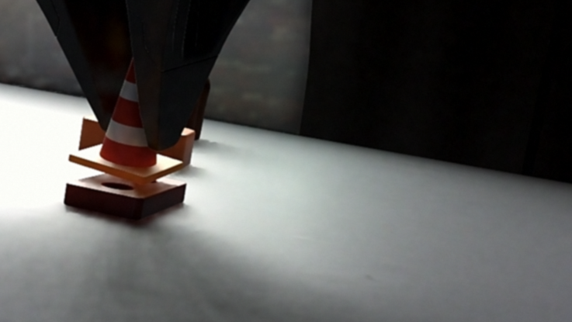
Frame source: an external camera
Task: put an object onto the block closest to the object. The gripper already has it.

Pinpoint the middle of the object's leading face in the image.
(127, 165)

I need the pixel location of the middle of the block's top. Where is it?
(130, 182)

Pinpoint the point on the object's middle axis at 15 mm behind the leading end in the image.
(134, 122)

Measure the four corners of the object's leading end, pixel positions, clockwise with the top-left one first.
(66, 161), (112, 147), (183, 169), (143, 185)

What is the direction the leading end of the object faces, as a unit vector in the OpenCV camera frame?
[-0.21, 0.95, 0.24]

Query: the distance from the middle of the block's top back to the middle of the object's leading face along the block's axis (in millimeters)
5 mm

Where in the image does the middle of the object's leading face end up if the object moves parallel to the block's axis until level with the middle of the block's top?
(125, 178)

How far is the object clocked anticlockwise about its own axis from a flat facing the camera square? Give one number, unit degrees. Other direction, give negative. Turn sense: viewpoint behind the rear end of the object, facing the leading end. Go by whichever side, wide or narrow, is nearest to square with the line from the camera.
-27.2

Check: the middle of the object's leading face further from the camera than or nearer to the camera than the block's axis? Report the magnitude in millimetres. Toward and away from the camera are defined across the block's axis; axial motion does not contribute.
further, 5 mm

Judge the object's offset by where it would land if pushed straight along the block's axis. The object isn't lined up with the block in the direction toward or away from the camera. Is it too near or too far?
Too far

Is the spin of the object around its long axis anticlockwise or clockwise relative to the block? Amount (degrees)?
clockwise, 6.1 degrees

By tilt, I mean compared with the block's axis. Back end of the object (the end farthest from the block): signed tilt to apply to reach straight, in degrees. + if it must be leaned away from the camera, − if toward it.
7.6°

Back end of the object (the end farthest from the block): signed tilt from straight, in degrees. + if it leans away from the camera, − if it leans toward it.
-7.6°
